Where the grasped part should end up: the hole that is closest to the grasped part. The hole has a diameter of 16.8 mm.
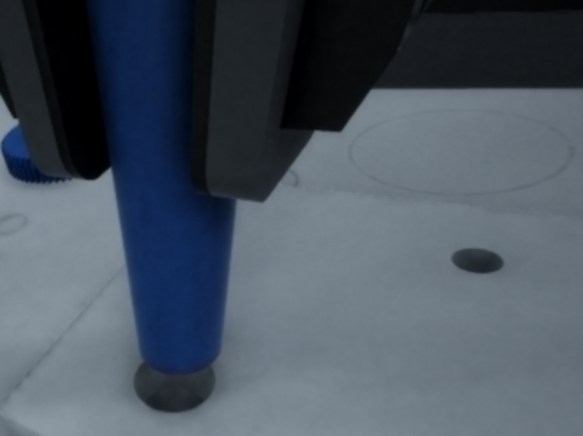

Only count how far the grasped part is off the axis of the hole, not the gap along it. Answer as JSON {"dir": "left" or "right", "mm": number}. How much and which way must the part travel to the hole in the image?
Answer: {"dir": "left", "mm": 1.3}
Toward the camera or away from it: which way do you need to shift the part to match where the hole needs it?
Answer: Toward
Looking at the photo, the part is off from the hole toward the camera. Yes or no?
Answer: No
